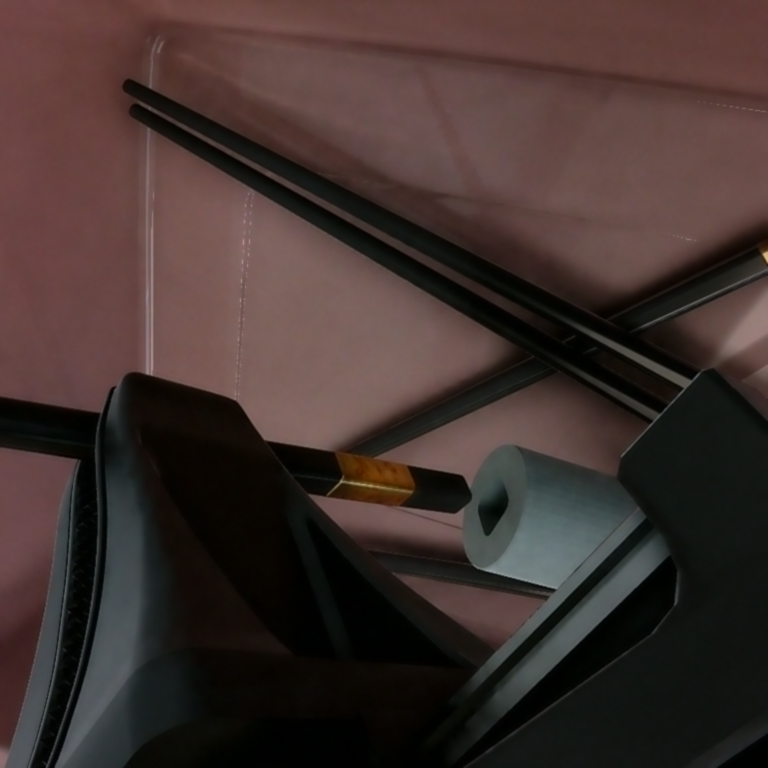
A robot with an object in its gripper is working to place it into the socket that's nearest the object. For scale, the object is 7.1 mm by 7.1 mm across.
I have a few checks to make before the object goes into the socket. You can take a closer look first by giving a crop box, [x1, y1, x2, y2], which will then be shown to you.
[340, 380, 600, 640]
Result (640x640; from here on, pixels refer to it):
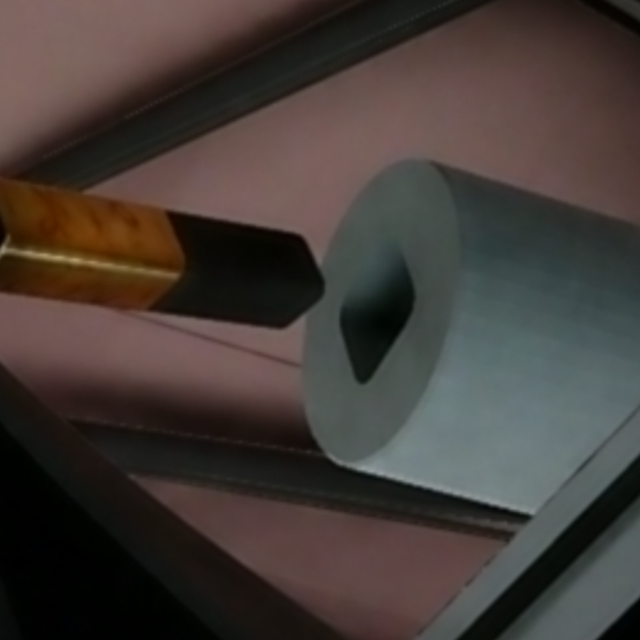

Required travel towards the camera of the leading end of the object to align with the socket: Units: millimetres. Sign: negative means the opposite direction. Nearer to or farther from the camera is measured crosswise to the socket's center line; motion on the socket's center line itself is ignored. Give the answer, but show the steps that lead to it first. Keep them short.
Leading end at (292, 282), socket at (376, 307)
Gap along the axis ≈ 10.0 mm
Pushed straight in, it lands at (391, 310)
Its miss has a component of 15.7 px closer to the camera
Scale that way ≈ 5.08 px/mm
Offset = 15.7 / 5.08 = 3.1 mm
=> -3.1

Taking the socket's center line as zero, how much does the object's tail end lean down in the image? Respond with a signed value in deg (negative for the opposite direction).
5

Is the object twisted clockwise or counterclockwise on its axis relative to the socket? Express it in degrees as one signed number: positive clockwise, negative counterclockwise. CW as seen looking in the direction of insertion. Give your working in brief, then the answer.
Across its leading end, its midline runs from (277, 249) to (308, 315)
Matched to the socket, that would run from (273, 253) to (312, 310)
So it's rolled about 10° clockwise
=> 10

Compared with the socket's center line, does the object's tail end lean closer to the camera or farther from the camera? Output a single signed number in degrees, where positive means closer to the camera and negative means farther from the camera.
24

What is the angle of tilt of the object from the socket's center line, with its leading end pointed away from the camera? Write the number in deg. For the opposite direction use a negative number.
24
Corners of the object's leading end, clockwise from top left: (252, 271), (303, 226), (334, 292), (281, 337)
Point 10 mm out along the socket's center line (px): (278, 280)
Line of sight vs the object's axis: 42 deg
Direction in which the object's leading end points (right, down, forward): [0.72, 0.19, 0.67]
